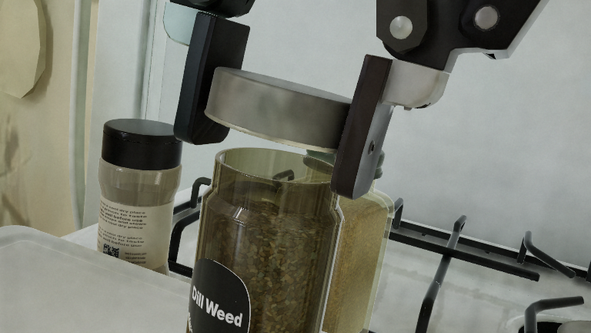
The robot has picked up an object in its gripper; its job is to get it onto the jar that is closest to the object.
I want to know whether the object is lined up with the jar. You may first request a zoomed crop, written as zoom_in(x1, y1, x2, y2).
zoom_in(120, 20, 360, 260)
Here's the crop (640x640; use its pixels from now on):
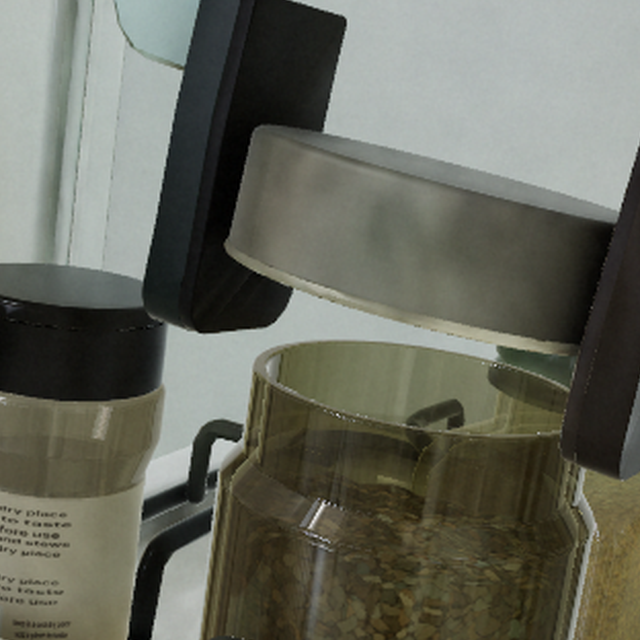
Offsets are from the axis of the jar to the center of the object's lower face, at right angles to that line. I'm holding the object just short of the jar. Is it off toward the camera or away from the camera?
It's off toward the camera.
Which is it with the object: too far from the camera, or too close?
Too close to the camera, 4.1 mm.
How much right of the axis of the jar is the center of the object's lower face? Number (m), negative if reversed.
-0.0011
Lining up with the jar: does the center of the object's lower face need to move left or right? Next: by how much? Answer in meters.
Right, 0.0011 m
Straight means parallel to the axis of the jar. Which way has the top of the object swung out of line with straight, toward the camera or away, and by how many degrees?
Away from the camera, 2.9°
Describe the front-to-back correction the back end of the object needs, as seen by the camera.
Leaning toward the camera
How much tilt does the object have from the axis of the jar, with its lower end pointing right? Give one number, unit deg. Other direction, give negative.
-5.2
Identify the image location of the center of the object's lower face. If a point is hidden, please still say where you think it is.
[429, 297]
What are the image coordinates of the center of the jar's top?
[425, 384]
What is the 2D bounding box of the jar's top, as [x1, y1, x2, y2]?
[251, 338, 597, 438]
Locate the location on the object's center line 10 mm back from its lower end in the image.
[451, 207]
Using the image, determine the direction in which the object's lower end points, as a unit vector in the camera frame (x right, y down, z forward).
[-0.25, 0.95, 0.19]
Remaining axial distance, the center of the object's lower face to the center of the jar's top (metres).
0.0107 m
